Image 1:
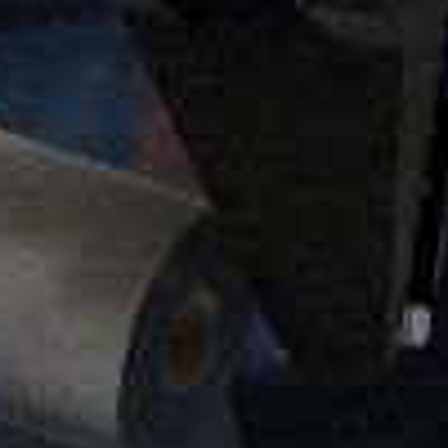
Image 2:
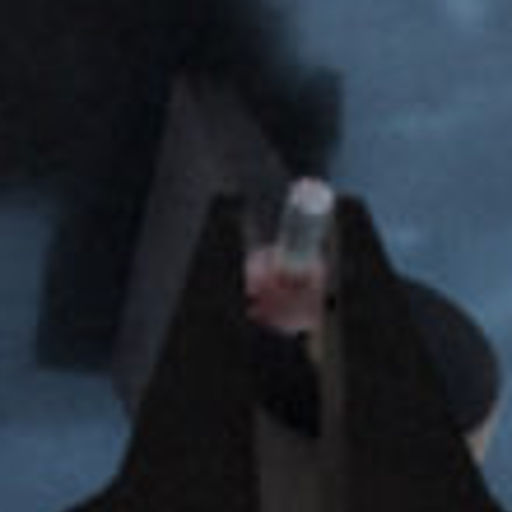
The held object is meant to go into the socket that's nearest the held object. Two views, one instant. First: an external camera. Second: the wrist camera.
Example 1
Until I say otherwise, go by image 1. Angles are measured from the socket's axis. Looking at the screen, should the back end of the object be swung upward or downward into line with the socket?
downward
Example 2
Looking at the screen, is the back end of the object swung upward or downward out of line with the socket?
upward
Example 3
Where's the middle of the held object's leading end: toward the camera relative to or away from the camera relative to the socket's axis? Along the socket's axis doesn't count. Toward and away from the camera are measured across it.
away
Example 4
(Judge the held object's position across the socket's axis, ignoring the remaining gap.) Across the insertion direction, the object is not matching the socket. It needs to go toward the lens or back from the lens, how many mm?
Toward the lens, 4.1 mm.
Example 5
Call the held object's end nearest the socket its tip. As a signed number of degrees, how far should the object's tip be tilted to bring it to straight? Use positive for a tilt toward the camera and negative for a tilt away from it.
+7°
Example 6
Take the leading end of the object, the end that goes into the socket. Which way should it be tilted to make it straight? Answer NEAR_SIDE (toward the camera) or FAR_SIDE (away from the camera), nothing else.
NEAR_SIDE
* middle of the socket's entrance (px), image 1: (190,340)
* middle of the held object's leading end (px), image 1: (273,312)
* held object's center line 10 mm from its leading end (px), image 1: (412,325)
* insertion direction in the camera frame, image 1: [-0.90, -0.30, 0.32]
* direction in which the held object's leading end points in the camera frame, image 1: [-0.90, -0.08, 0.42]
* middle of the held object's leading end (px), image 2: (284,303)
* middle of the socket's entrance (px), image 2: (361,354)
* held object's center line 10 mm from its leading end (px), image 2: (309,203)
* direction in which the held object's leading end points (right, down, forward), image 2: [-0.10, 0.62, 0.78]
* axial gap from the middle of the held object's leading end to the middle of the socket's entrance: 0.30 cm
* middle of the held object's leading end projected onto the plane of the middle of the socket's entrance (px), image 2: (275,340)
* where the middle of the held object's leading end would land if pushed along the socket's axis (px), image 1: (233,298)
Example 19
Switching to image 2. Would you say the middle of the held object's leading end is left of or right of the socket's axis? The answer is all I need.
left
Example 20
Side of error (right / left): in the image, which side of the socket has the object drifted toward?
Left
